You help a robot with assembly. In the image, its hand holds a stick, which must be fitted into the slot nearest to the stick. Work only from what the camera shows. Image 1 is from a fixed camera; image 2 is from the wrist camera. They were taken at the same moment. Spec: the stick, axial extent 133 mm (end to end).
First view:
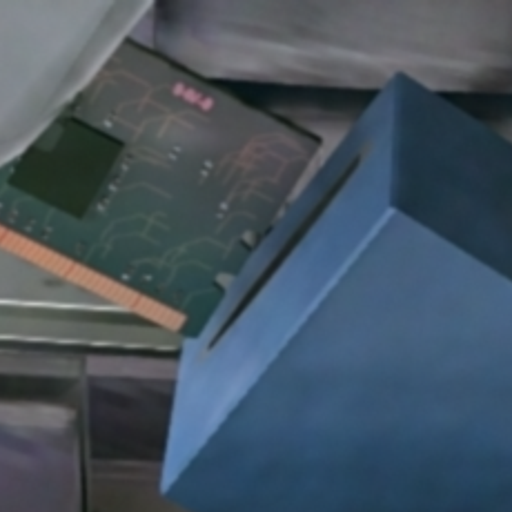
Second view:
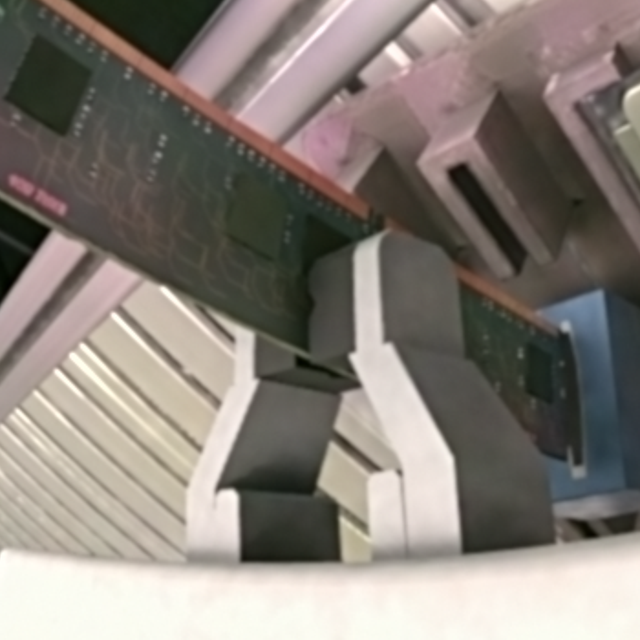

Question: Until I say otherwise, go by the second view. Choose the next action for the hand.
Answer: Swing the stick's back end 4° toward the bottom of the picture and 3° to the near side, pivoting on its leading end. Then push it straight in.
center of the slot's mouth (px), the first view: (281, 256)
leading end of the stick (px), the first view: (257, 242)
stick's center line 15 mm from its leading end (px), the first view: (140, 184)
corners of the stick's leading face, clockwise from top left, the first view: (322, 138), (322, 143), (196, 341), (196, 336)
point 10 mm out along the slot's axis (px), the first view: (208, 212)
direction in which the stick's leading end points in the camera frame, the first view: [0.87, 0.41, 0.29]
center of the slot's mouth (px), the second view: (572, 397)
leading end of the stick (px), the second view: (564, 394)
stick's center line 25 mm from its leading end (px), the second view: (496, 361)
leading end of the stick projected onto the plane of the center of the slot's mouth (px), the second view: (571, 397)
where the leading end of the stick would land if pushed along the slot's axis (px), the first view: (281, 257)

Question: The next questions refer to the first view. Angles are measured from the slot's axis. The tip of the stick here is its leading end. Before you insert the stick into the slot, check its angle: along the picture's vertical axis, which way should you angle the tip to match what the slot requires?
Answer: Down

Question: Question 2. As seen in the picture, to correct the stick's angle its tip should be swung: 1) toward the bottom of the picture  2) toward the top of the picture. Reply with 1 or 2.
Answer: 1
